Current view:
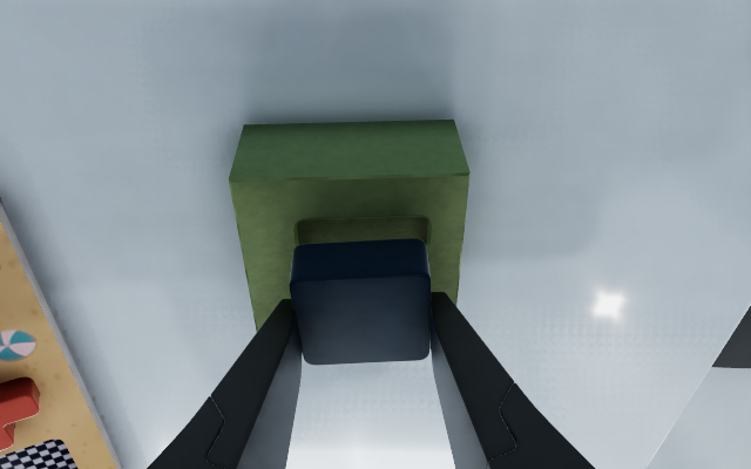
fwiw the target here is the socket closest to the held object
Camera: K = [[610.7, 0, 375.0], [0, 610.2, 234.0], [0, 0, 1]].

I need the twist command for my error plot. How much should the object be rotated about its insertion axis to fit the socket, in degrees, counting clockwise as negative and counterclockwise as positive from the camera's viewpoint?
-2°

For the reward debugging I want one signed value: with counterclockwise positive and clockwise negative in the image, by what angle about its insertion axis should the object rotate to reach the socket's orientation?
-2°

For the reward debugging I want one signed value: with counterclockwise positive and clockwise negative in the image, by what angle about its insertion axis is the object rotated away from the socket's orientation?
2°

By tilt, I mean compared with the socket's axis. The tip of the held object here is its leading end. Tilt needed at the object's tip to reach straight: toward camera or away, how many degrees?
Away, 4°

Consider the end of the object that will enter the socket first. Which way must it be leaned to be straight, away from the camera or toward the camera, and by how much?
Away from the camera, 4°
